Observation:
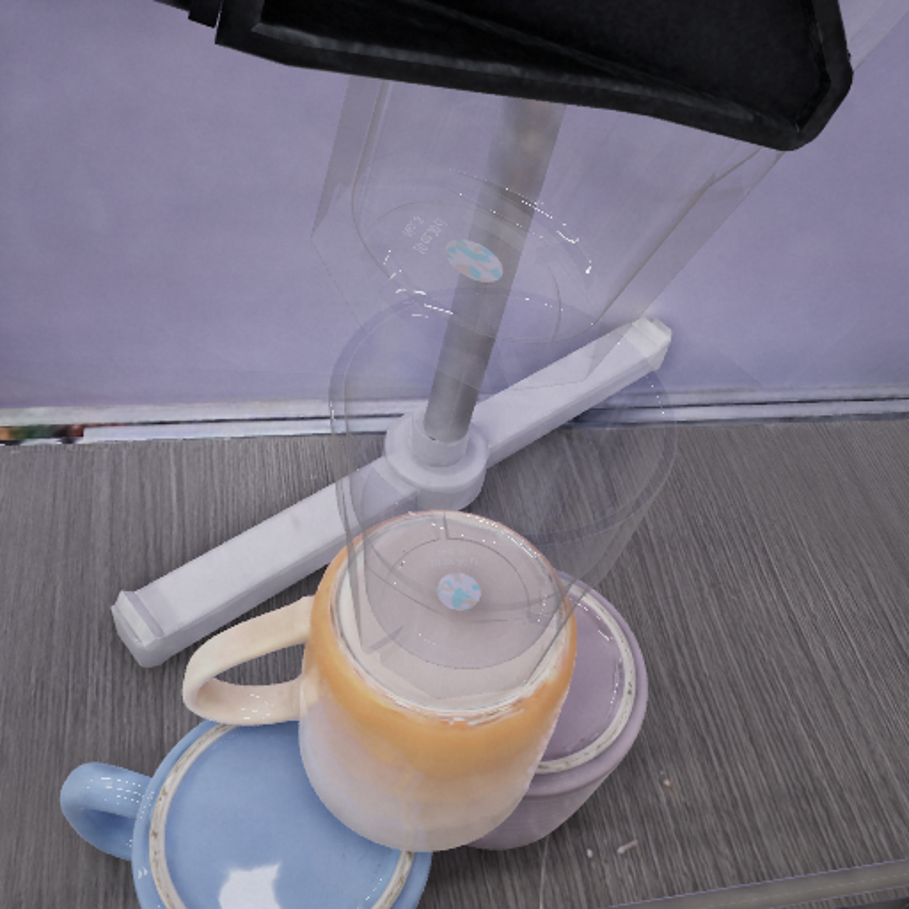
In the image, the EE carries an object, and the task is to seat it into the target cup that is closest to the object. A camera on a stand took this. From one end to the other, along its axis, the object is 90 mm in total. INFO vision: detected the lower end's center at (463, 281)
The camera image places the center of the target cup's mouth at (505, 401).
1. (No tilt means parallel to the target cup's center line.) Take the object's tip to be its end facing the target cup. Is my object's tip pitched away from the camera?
No.

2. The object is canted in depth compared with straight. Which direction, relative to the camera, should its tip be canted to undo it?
Away from the camera

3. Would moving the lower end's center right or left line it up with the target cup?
Right

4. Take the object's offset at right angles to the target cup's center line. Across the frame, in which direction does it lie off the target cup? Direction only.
left

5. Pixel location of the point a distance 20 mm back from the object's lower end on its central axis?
(502, 205)

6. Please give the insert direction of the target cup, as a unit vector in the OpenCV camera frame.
[-0.13, 0.64, 0.76]

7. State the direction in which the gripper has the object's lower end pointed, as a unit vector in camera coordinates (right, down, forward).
[-0.38, 0.63, 0.67]

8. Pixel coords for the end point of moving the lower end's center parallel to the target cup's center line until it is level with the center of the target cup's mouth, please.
(444, 387)
